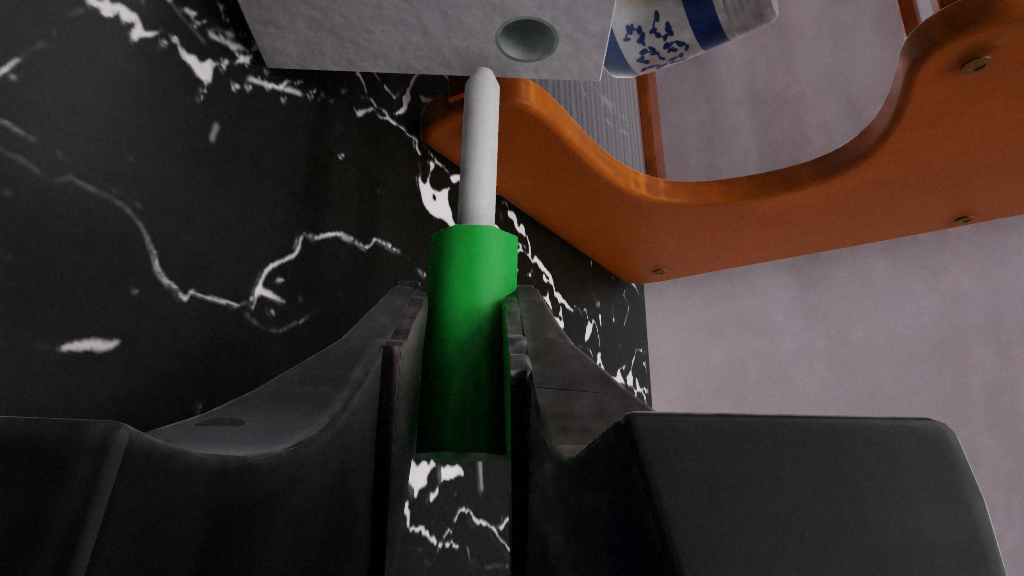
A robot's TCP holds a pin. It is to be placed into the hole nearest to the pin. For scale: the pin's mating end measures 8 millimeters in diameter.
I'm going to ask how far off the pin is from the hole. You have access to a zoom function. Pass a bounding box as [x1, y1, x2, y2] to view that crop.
[380, 0, 610, 230]
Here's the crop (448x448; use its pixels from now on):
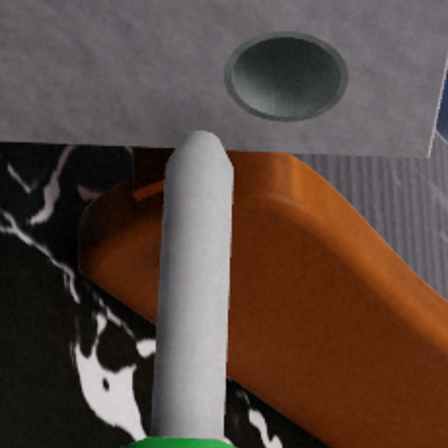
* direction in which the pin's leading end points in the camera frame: [0.03, -0.95, 0.33]
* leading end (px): (200, 140)
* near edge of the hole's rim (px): (289, 37)
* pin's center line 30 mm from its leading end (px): (190, 367)
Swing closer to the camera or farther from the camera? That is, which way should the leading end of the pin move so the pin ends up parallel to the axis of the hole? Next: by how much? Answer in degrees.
farther, 5°
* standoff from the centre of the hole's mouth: 6 mm
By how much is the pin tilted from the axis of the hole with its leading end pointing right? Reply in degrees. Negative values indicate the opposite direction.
-1
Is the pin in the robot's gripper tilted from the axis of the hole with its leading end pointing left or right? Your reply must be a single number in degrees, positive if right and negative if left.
-1
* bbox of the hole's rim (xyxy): [231, 37, 340, 116]
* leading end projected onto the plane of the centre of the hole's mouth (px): (203, 98)
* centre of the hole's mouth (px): (286, 78)
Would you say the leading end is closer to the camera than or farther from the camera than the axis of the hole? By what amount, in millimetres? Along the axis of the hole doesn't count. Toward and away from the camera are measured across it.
farther, 4 mm
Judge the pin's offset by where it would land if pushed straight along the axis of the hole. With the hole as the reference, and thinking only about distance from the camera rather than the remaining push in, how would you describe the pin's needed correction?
Closer to the camera
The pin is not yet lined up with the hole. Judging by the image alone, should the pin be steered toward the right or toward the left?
Toward the right
